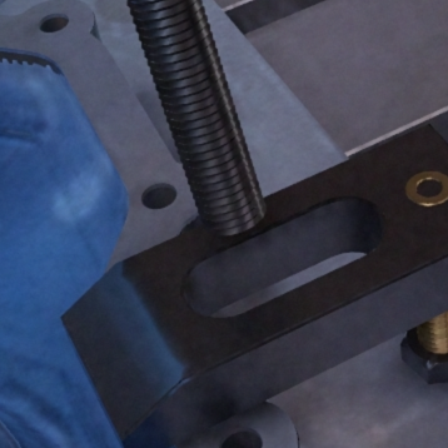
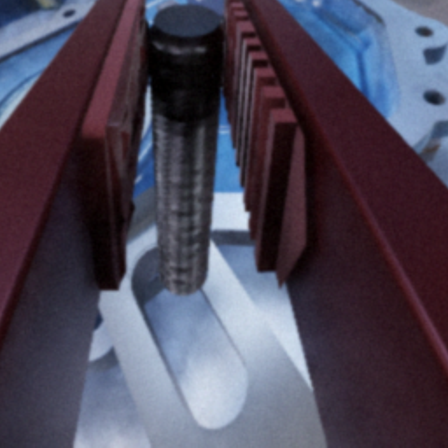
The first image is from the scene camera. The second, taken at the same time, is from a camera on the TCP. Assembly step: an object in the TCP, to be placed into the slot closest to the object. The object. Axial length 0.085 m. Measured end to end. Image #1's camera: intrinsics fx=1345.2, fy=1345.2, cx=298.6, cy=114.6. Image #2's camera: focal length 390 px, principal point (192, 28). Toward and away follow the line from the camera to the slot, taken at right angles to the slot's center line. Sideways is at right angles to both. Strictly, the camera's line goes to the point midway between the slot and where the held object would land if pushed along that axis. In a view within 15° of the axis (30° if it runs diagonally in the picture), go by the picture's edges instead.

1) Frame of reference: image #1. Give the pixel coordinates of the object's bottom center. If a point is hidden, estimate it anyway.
(234, 215)
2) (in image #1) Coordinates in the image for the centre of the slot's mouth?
(286, 254)
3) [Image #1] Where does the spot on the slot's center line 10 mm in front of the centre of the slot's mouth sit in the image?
(280, 224)
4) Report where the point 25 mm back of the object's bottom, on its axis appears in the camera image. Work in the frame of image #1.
(203, 121)
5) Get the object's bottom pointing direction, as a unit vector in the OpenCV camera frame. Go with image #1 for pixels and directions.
[0.24, 0.84, 0.49]
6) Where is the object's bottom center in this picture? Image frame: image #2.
(183, 268)
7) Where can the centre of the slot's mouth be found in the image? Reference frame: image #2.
(183, 323)
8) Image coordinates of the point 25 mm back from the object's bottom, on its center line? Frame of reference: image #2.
(184, 216)
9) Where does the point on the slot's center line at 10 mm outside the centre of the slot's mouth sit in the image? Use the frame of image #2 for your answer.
(177, 312)
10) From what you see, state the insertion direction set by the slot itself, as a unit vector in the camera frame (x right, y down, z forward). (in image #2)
[0.17, 0.77, 0.61]
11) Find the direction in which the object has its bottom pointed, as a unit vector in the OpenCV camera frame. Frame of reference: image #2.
[-0.02, 0.86, 0.51]
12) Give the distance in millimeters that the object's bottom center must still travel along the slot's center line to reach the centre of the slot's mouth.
11 mm
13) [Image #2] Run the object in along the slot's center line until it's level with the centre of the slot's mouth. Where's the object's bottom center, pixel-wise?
(189, 282)
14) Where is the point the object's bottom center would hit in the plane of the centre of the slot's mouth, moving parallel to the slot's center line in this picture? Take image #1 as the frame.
(241, 249)
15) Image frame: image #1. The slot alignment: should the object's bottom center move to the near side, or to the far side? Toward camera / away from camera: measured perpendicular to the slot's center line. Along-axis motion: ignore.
Near side
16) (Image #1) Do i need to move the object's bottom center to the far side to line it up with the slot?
No
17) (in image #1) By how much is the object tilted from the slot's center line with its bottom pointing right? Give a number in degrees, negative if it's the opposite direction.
4.7
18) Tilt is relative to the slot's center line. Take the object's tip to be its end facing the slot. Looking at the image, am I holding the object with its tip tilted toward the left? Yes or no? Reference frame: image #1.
No
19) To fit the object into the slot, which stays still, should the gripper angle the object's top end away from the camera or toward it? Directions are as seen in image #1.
Angle the top end 12.5 degrees toward the camera.
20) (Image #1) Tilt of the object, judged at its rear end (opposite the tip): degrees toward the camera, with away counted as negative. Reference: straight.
-12.5°
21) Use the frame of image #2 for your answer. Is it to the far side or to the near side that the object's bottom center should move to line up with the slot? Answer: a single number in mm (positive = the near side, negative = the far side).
8
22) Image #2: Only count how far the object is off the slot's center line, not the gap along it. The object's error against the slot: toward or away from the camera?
Away
